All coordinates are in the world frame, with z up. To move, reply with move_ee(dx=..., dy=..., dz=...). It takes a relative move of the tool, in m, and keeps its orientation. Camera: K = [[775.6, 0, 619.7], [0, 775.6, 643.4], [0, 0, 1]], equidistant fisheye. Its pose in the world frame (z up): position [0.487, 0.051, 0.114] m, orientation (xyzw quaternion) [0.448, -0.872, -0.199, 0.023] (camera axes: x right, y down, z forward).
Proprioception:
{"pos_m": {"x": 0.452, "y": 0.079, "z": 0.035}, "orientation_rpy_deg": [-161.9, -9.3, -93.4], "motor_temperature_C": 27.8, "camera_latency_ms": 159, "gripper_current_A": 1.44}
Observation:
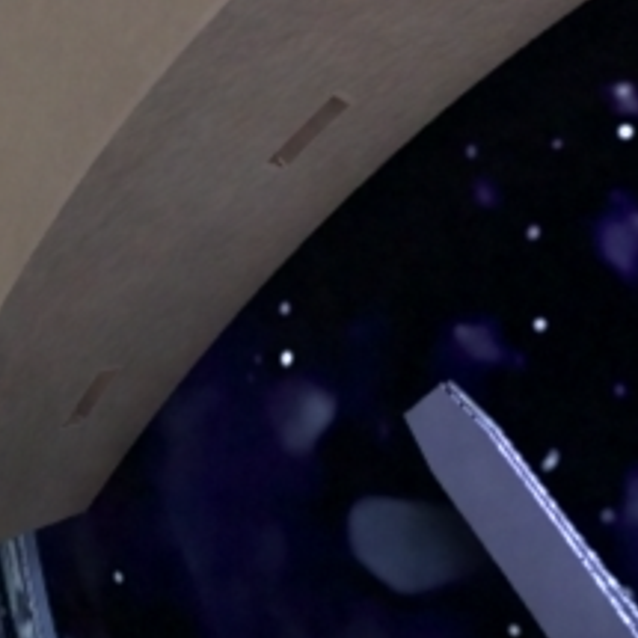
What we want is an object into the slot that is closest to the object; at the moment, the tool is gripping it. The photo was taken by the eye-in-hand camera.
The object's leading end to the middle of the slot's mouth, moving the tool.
move_ee(dx=0.030, dy=-0.008, dz=0.002)
